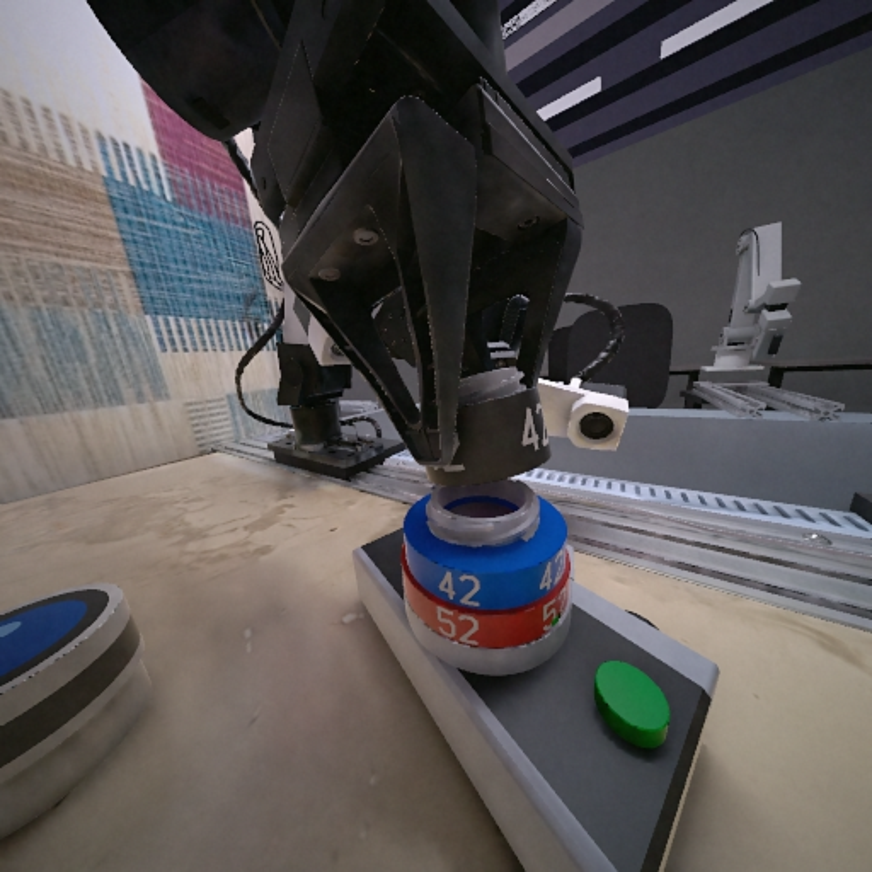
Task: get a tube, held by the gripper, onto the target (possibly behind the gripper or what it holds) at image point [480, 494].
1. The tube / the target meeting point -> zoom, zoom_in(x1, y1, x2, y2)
zoom_in(350, 320, 610, 580)
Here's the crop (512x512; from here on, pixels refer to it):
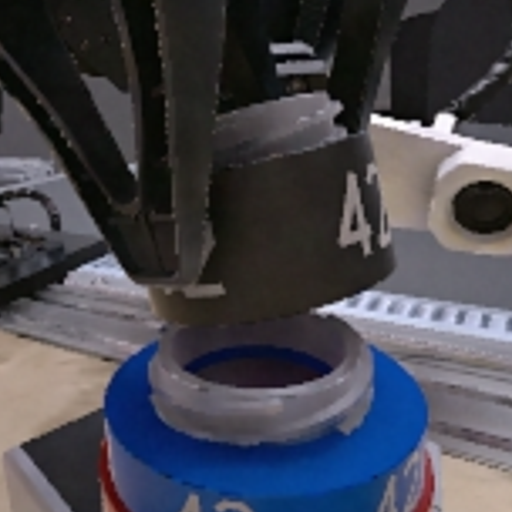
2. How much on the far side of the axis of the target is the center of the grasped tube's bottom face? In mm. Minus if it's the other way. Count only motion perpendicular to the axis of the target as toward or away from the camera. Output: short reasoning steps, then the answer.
Leading end at (269, 283), target at (255, 342)
Gap along the axis ≈ 7.2 mm
Pushed straight on, it lands at (269, 315)
Its miss has a component of 26.6 px further from the camera
Scale that way ≈ 2.15 px/mm
Offset = 26.6 / 2.15 = 12.4 mm
Final answer: 12.4
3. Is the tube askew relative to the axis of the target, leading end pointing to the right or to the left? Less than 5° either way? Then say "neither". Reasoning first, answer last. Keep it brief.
Leading end at (269, 283)
30 mm back along its center line: (236, 143)
If it were straight, that would be at (265, 140)
The difference has a component of 29.1 px to the left
At about 5.09 px/mm, that's 29.1 / 5.09 = 5.7 mm
Its back end leans asin(5.7 / 30) = 11° that way, so its leading end points to the right
Final answer: right
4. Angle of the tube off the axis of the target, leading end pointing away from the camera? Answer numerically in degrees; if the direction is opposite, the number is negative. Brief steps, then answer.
If it were straight, the tube would be seen about 69° from end-on
It's seen about 76° from end-on
Its back end leans 76 - 69 = 7° further from the camera, so its leading end points nearer to the camera
Final answer: -7
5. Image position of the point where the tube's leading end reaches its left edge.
(154, 306)
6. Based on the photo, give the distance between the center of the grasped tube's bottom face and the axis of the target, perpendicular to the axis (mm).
12.7
